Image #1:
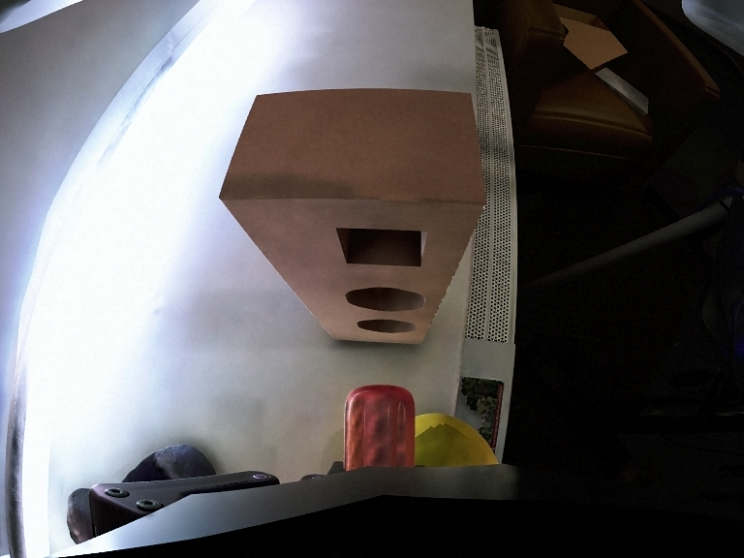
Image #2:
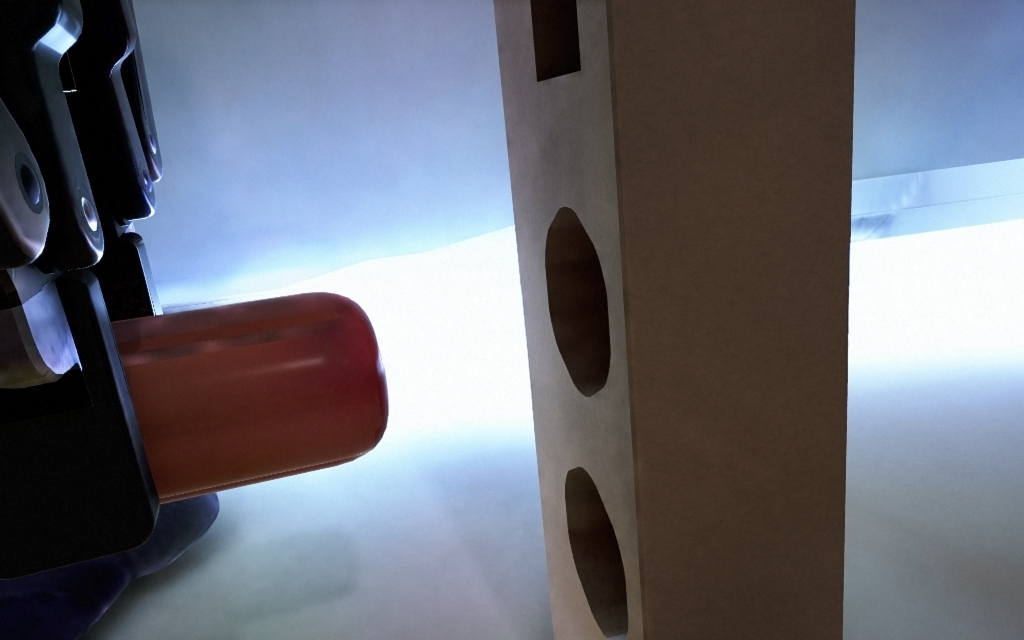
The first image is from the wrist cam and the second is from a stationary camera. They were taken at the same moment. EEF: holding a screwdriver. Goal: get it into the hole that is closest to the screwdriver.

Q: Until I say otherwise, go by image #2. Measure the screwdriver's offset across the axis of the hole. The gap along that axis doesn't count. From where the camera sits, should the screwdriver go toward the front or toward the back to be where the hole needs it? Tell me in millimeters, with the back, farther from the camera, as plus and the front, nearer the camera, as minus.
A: -1.8 mm
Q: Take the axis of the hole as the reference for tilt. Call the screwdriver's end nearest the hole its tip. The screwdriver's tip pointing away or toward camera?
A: away
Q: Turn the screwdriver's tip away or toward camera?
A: toward
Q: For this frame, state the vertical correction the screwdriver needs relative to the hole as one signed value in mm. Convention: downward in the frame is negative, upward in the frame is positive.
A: +5.8 mm
